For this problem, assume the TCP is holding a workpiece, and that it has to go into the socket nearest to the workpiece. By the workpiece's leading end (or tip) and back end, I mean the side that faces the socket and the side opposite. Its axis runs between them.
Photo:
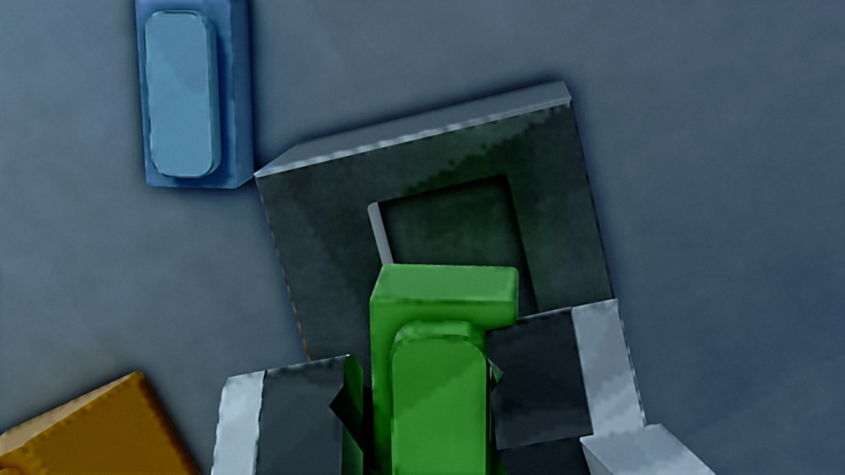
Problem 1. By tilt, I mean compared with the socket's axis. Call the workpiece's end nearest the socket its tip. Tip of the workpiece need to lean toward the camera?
No
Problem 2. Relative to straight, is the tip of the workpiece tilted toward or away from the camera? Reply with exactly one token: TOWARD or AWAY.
TOWARD
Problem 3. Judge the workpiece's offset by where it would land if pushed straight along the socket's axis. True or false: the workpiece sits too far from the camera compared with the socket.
True
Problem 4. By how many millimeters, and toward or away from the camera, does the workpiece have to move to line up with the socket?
1.9 mm toward the camera.
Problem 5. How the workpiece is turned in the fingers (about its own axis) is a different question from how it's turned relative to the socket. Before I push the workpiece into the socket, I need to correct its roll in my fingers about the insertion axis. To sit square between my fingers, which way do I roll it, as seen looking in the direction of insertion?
Counterclockwise
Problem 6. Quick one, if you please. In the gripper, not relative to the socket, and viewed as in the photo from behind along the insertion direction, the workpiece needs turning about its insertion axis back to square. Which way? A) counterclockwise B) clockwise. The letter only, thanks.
A
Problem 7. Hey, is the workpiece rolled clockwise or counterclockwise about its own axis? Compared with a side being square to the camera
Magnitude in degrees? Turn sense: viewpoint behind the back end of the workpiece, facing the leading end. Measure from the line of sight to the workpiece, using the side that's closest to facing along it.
9° counterclockwise
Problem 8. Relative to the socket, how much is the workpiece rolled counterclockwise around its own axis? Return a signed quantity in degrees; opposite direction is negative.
-14
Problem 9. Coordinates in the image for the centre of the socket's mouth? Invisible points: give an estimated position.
(465, 306)
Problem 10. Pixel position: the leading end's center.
(450, 386)
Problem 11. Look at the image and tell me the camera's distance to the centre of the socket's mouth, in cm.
14.4 cm
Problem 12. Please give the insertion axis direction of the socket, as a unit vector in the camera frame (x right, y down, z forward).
[0.10, -0.24, 0.97]
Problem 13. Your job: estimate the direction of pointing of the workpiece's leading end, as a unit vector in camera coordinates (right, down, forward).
[0.11, -0.33, 0.94]
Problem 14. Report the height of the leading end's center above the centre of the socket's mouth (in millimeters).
25.7
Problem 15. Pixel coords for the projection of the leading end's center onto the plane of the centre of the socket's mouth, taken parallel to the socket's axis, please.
(462, 318)
